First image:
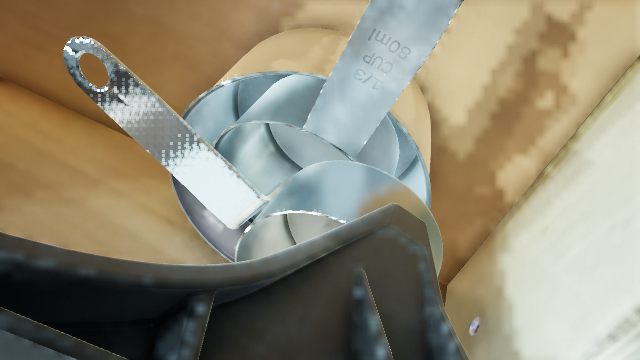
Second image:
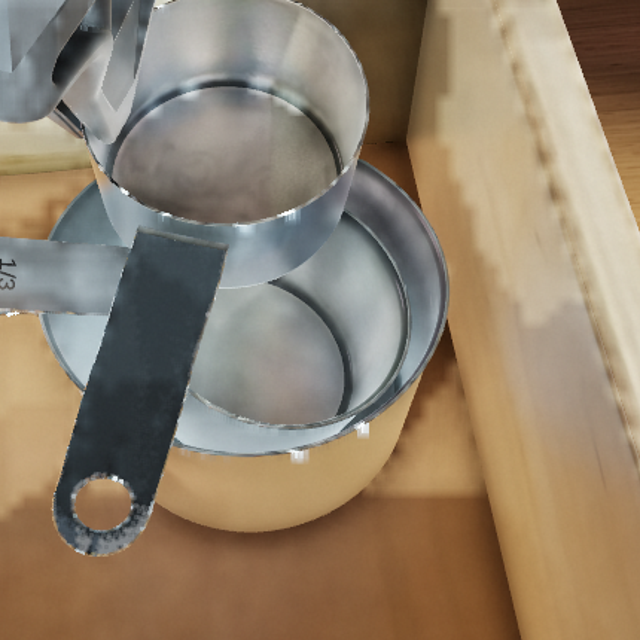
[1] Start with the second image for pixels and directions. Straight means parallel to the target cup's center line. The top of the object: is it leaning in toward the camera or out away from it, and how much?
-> In toward the camera, 8 degrees

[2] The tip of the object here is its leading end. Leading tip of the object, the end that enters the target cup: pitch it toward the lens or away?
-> Toward the lens

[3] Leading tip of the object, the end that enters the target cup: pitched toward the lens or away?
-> Away

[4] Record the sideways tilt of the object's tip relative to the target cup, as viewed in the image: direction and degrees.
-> Left, 2°

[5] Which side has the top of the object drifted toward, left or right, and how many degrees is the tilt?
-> Right, 2°

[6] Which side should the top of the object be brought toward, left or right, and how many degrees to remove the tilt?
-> Left, 2°

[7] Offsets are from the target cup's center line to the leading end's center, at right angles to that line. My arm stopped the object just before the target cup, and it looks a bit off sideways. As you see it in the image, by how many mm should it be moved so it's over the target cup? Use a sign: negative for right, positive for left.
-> -3.0 mm

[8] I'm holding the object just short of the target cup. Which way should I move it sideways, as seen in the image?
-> Right.

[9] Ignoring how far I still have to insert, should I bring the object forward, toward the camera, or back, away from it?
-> I should bring it forward.
